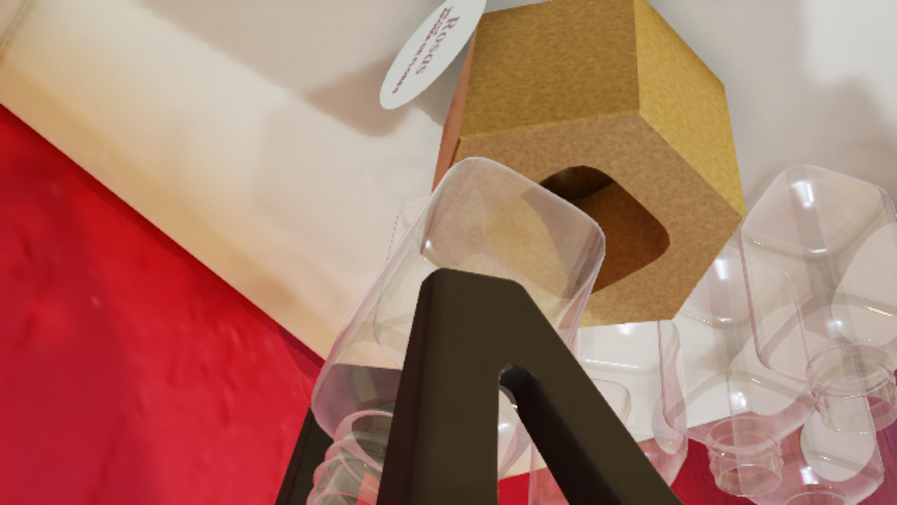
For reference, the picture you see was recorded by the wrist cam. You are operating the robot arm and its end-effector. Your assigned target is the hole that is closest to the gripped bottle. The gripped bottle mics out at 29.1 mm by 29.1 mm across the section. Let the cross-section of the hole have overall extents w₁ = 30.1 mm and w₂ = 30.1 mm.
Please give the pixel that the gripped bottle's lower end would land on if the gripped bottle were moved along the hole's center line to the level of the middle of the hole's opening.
(516, 164)
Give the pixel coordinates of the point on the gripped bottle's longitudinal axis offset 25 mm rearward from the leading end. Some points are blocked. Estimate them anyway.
(457, 337)
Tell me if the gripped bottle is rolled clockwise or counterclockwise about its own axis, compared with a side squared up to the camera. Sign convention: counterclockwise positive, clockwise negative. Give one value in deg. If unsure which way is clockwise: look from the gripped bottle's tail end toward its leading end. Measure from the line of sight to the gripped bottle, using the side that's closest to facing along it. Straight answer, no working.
-4
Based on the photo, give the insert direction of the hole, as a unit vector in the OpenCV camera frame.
[0.11, -0.71, 0.69]
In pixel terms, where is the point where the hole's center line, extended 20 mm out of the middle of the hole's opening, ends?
(572, 315)
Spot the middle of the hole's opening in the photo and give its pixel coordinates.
(574, 237)
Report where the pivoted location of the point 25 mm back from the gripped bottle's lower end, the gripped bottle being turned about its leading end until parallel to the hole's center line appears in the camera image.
(498, 356)
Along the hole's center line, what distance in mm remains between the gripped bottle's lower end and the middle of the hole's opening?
19.1 mm
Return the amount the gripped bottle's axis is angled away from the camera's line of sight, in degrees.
41 degrees
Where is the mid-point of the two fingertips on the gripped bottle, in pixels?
(414, 327)
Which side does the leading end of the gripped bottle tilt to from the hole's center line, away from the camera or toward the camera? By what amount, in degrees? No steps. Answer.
Away, 6 degrees
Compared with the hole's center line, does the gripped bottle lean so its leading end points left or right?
Right
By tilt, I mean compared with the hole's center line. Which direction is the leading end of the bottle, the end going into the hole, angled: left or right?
right
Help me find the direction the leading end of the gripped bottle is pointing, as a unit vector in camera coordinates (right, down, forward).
[0.36, -0.60, 0.72]
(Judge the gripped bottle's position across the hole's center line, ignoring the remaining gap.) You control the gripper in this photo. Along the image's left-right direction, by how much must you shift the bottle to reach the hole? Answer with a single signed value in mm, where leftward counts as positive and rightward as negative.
-11.7 mm
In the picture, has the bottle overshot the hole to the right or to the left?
It has overshot to the left.
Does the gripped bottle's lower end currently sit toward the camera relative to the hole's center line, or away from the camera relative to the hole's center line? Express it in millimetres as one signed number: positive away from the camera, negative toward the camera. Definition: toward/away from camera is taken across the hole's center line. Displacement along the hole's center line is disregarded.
-17.9
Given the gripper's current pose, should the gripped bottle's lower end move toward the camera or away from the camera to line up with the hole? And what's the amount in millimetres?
Away, 17.9 mm
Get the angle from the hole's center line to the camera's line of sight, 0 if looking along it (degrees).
45 degrees
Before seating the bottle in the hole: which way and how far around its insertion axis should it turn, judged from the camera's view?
clockwise 23°
